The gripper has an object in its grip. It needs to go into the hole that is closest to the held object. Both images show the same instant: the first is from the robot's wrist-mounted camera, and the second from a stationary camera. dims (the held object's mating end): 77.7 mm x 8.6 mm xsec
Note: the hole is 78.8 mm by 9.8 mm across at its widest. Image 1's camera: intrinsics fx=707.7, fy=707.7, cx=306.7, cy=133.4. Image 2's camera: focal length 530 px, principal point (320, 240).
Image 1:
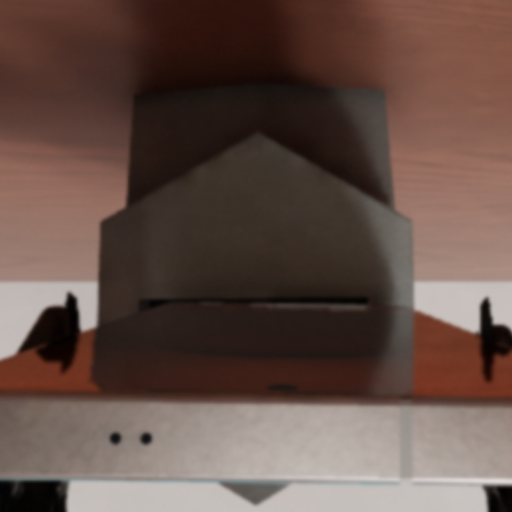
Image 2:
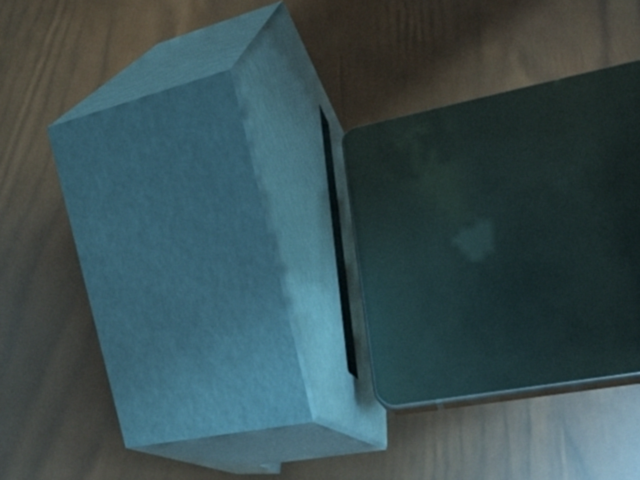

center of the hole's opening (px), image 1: (256, 313)
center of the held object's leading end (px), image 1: (287, 316)
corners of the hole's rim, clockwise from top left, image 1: (138, 299), (373, 297), (374, 327), (138, 329)
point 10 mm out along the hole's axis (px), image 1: (255, 317)
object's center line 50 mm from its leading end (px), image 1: (286, 331)
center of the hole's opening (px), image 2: (336, 227)
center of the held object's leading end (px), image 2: (357, 257)
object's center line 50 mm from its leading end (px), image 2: (564, 218)
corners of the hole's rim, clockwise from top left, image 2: (318, 102), (328, 122), (358, 380), (347, 371)
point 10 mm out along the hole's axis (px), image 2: (373, 219)
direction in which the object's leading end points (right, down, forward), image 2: [-0.96, 0.19, 0.19]
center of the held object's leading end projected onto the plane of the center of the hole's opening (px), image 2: (340, 261)
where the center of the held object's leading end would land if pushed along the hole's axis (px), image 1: (287, 314)

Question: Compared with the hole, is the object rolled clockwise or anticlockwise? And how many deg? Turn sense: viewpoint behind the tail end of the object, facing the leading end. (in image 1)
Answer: clockwise, 1°

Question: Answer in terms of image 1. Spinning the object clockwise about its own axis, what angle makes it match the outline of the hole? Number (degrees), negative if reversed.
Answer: -1

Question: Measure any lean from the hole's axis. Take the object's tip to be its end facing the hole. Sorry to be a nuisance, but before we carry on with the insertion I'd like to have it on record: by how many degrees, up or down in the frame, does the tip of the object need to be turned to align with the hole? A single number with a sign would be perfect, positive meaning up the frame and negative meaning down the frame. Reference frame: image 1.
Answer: +3°

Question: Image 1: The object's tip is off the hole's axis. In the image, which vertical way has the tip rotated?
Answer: Down

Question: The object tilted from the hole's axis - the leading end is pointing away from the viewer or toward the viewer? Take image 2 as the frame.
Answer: toward

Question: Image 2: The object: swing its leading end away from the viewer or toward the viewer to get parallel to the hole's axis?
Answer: away
